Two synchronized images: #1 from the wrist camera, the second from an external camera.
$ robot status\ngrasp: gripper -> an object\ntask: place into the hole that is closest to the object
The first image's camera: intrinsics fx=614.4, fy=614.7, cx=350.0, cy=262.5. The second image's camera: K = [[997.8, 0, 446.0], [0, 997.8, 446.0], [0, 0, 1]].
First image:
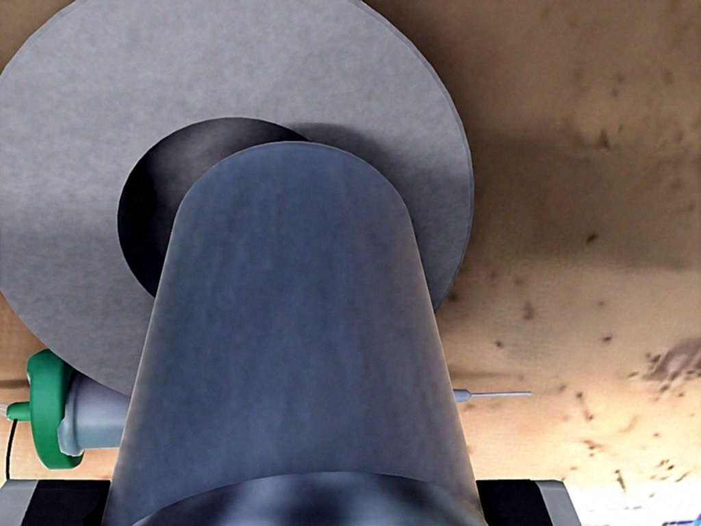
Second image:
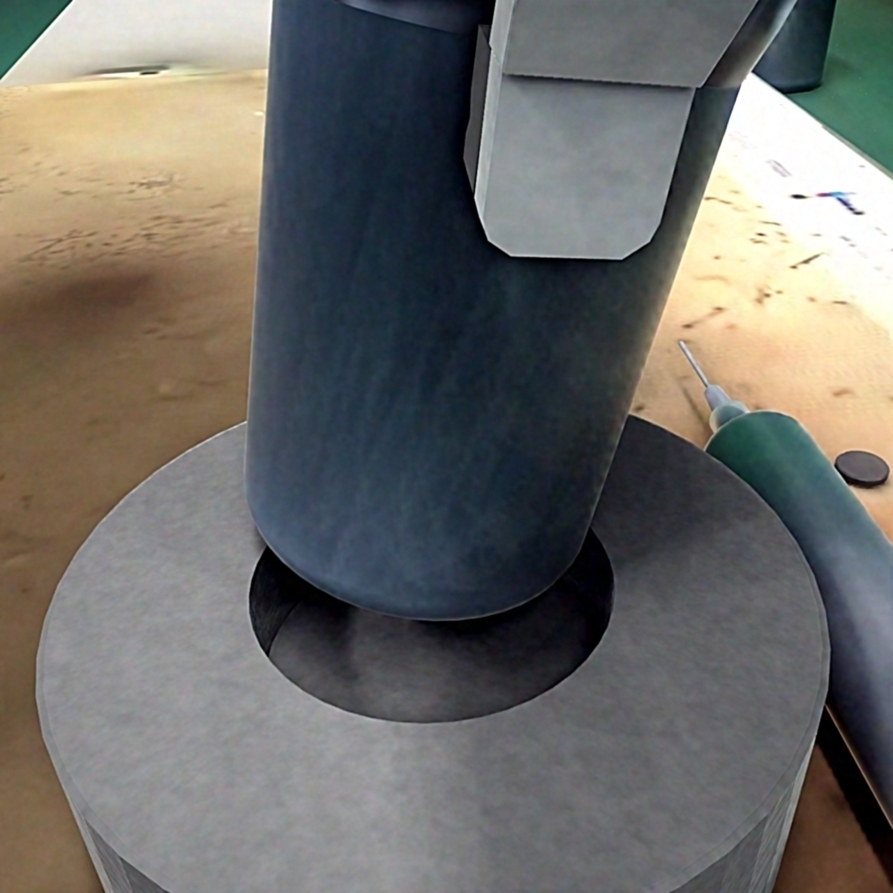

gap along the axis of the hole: 5.6 mm
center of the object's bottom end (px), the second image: [415, 501]
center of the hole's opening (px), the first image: [240, 232]
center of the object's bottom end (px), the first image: [294, 239]
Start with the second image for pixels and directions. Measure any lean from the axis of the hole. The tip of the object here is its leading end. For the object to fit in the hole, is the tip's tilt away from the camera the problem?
Yes
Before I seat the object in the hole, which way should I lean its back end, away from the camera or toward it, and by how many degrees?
Away from the camera, by 3 degrees.
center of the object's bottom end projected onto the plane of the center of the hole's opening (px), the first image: [293, 229]
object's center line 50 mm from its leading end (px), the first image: [295, 398]
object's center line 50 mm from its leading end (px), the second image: [467, 242]
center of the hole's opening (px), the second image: [431, 577]
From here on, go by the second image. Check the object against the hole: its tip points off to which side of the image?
Left
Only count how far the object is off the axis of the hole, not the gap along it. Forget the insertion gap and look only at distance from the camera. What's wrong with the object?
Too far from the camera.
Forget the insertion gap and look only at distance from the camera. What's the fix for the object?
Move it toward the camera.
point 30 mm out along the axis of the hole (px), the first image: [239, 293]
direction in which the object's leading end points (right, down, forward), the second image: [-0.17, 0.78, 0.60]
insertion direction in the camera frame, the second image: [0.03, 0.82, 0.58]
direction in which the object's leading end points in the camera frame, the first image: [-0.07, -0.65, 0.76]
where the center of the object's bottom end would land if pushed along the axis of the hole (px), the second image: [417, 525]
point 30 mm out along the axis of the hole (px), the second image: [423, 429]
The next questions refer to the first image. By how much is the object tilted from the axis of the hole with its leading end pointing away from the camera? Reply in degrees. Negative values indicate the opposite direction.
-11
